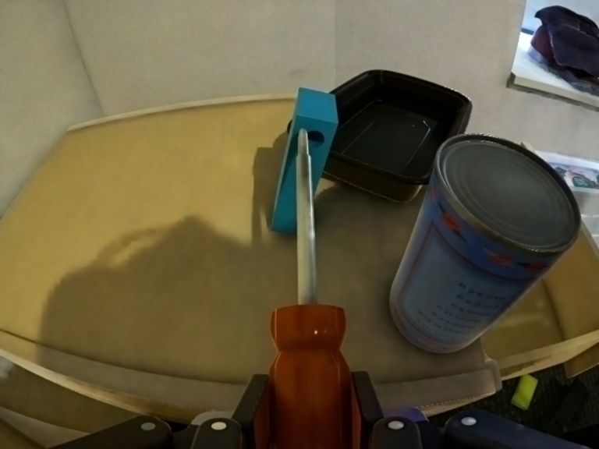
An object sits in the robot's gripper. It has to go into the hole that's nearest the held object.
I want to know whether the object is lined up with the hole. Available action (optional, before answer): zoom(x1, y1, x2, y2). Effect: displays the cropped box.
zoom(240, 80, 340, 180)
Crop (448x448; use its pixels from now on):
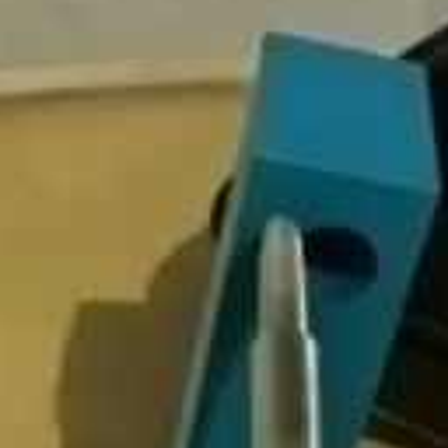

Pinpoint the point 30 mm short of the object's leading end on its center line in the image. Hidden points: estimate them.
(285,402)

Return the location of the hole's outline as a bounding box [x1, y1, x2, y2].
[286, 226, 378, 302]

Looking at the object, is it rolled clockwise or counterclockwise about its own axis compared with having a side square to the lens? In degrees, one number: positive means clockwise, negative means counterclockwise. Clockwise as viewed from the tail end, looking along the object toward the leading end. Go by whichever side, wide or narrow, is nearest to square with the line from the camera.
8

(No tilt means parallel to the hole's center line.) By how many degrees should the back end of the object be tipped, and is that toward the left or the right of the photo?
3°, toward the left.

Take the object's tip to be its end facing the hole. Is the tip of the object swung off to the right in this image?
No.

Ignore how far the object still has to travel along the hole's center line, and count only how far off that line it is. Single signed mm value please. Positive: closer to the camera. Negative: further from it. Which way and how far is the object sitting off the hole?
9.3

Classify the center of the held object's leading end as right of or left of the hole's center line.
Left

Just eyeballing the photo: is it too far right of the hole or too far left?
It's too far left.

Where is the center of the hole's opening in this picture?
(332,265)

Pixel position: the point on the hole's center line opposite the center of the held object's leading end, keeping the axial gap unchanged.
(332,281)

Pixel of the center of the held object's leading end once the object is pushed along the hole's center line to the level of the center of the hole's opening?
(280,202)

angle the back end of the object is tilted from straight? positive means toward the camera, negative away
-12°

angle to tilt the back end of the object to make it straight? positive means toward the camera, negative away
+12°

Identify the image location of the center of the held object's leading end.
(279,217)

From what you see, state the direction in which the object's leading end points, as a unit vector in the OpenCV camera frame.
[-0.02, -0.87, 0.49]

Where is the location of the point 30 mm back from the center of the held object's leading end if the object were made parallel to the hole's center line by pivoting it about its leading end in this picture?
(269,360)
